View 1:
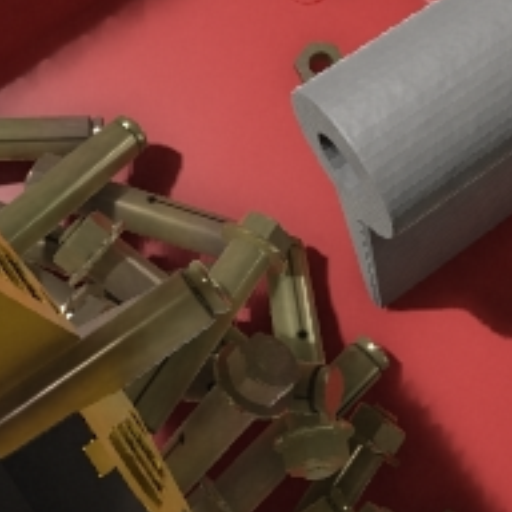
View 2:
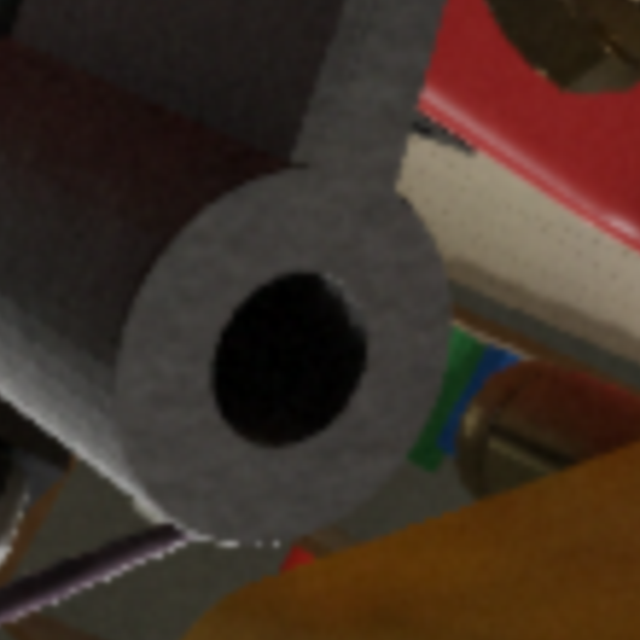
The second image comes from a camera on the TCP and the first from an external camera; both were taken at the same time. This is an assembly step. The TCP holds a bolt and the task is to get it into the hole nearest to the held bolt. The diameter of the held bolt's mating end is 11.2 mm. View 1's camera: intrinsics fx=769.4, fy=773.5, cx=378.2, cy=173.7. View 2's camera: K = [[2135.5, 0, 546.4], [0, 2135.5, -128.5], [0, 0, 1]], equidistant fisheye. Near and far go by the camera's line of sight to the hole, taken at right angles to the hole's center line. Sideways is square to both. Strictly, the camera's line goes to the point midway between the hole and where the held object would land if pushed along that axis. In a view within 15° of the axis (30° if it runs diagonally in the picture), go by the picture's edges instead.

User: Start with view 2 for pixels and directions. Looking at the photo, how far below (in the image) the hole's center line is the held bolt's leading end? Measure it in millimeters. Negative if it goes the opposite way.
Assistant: -3
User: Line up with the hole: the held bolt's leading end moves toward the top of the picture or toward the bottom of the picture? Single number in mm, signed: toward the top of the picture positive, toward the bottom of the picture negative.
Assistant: -3
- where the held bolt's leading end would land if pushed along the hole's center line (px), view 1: (352, 188)
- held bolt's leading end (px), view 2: (512, 432)
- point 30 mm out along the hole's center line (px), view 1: (204, 258)
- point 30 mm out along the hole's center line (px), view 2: (520, 487)
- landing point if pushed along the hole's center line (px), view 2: (274, 306)
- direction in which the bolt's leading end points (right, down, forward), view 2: [-0.63, -0.09, 0.77]
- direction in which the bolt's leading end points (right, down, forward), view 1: [0.80, -0.57, 0.21]
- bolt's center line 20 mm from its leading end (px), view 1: (119, 351)
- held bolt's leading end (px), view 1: (215, 282)
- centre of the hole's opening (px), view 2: (291, 360)
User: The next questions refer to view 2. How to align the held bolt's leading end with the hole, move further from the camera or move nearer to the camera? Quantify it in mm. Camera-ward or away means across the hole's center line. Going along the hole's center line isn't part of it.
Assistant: 4 mm further
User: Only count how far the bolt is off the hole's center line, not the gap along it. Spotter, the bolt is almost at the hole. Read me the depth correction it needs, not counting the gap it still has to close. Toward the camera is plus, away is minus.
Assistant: -4 mm
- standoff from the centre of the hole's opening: 31 mm
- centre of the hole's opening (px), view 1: (340, 166)
